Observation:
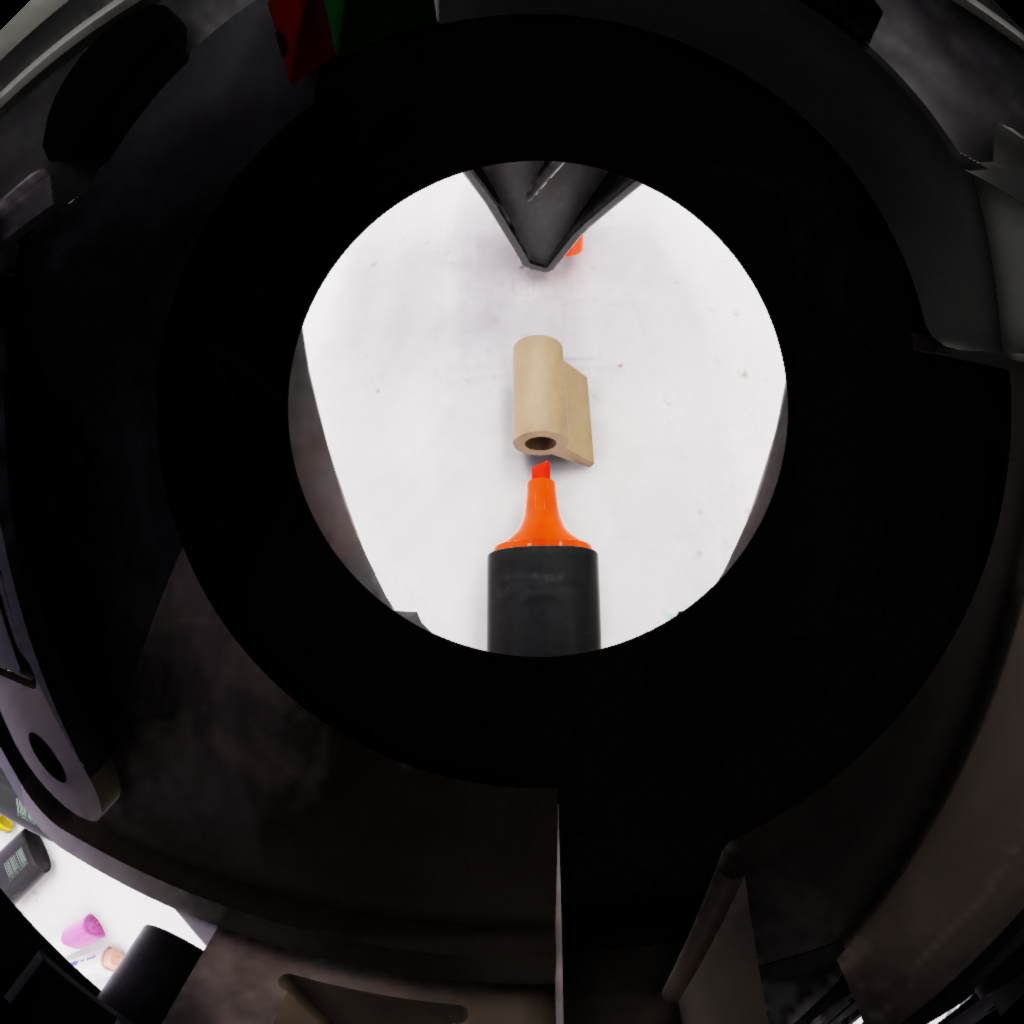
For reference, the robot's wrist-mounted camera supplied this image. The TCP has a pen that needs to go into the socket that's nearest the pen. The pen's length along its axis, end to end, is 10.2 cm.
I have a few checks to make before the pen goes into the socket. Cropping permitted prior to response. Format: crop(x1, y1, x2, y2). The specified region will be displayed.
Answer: crop(440, 380, 640, 580)
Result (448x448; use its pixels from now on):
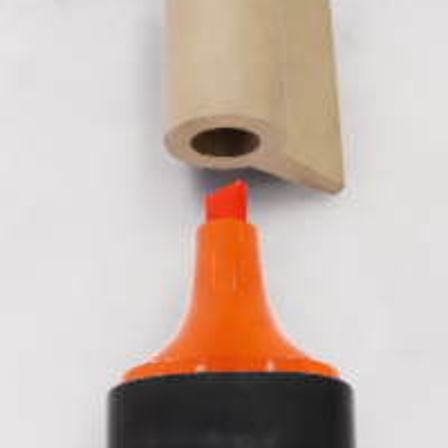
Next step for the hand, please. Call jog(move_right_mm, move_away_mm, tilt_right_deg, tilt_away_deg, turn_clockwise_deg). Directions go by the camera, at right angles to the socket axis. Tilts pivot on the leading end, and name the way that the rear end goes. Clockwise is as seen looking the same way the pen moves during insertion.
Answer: jog(0.0, 6.4, 0, 6, 0)
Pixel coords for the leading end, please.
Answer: (227, 184)
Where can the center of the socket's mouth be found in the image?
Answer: (225, 142)
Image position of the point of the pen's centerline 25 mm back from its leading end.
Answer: (231, 375)
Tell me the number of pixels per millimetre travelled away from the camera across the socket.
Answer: 3.4
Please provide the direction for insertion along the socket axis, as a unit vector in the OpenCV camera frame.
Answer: [0.00, -0.95, 0.32]
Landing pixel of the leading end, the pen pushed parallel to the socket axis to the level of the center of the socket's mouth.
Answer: (225, 120)
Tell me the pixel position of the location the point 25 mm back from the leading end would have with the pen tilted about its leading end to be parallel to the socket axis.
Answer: (231, 382)
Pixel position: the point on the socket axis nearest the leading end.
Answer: (227, 205)
